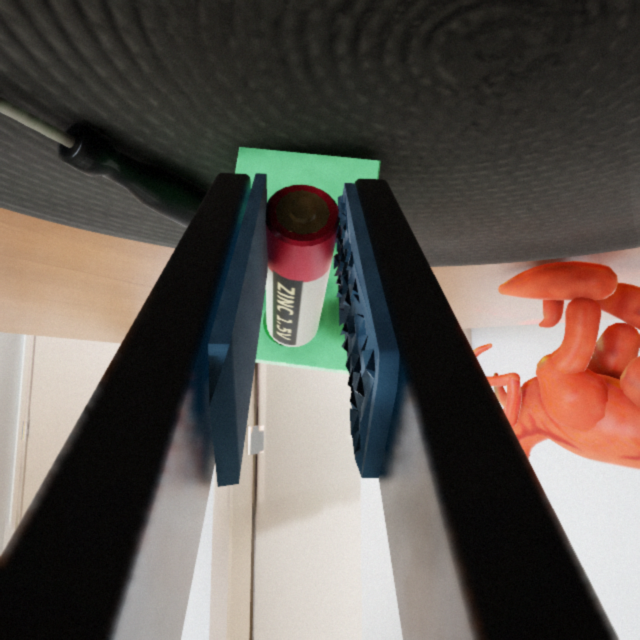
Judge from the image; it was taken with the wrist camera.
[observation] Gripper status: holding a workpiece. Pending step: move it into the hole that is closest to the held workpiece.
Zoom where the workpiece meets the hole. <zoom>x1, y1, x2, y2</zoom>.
<zoom>190, 220, 380, 410</zoom>
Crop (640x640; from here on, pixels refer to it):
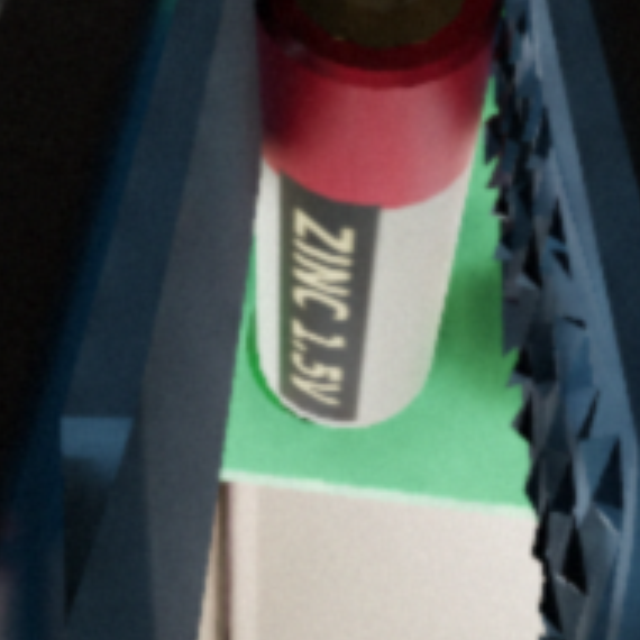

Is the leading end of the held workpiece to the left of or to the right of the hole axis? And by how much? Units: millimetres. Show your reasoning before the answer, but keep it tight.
Leading end at (345, 352), hole at (329, 340)
Gap along the axis ≈ 10.2 mm
Pushed straight in, it lands at (358, 367)
Its miss has a component of 28.9 px right
Scale that way ≈ 11.38 px/mm
Offset = 28.9 / 11.38 = 2.5 mm
Answer: Right, 2.5 mm

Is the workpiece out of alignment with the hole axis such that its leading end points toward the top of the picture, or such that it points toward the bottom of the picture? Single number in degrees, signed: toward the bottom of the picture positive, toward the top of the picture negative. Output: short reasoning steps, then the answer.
Leading end at (345, 352)
30 mm back along its center line: (362, 159)
If it were straight, that would be at (293, 291)
The difference has a component of 136.4 px toward the top of the picture
At about 15.3 px/mm, that's 136.4 / 15.3 = 8.9 mm
Its rear end leans asin(8.9 / 30) = 17° that way, so its leading end points toward the bottom of the picture
Answer: +17

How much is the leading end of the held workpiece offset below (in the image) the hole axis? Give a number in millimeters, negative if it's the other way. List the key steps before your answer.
Leading end at (345, 352), hole at (329, 340)
Gap along the axis ≈ 10.2 mm
Pushed straight in, it lands at (358, 367)
Its miss has a component of 27.4 px toward the bottom of the picture
Scale that way ≈ 11.34 px/mm
Offset = 27.4 / 11.34 = 2.4 mm
Answer: +2.4

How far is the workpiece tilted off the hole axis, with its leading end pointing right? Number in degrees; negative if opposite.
-8

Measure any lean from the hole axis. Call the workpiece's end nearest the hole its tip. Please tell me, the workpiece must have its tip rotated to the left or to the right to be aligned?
To the right.

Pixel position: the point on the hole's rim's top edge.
(330, 257)

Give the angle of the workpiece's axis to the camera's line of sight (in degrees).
25°
